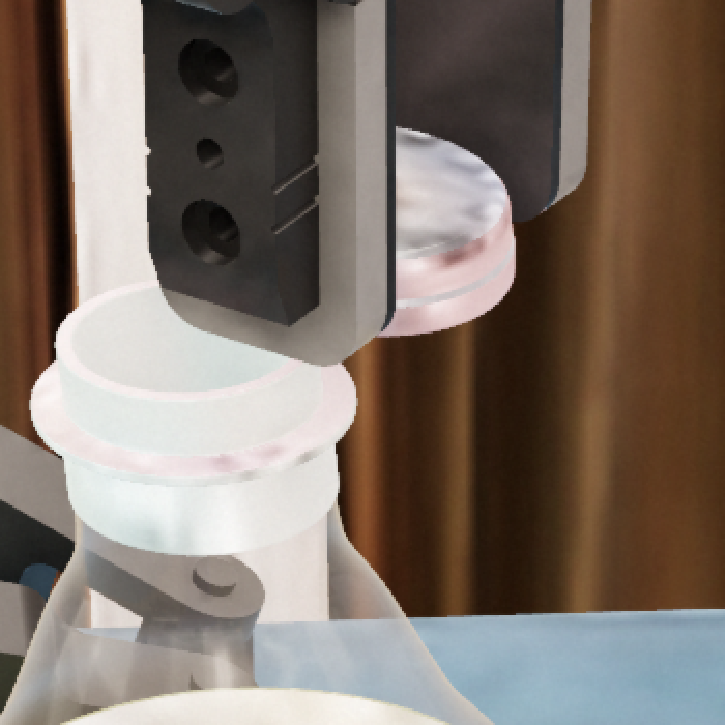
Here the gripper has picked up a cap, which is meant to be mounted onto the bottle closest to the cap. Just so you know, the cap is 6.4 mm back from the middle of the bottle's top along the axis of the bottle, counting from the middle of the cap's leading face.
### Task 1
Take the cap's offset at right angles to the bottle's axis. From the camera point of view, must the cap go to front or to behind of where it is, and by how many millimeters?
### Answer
To front, 1.9 mm
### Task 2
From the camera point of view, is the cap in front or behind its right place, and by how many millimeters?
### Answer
Behind, 1.9 mm
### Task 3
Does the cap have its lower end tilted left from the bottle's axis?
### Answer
Yes
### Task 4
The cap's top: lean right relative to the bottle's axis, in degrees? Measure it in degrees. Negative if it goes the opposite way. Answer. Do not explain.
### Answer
+4.3
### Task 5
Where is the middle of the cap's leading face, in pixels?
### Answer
[364, 262]
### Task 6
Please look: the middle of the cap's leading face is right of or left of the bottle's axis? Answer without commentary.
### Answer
Right
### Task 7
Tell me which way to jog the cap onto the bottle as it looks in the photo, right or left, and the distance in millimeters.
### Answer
Left, 17.0 millimeters
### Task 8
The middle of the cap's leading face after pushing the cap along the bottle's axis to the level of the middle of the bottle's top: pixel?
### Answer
[365, 321]
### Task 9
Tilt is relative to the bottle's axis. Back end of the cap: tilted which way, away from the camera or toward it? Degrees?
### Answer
Toward the camera, 1.6°
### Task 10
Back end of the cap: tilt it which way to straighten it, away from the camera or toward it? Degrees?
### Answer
Away from the camera, 1.6°
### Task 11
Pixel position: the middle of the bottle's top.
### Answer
[186, 335]
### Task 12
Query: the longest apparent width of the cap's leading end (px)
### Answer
300 px
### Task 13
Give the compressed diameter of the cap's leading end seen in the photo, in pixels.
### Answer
147 px
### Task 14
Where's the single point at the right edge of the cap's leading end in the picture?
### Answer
[514, 268]
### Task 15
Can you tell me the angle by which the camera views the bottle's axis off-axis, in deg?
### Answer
61.4°
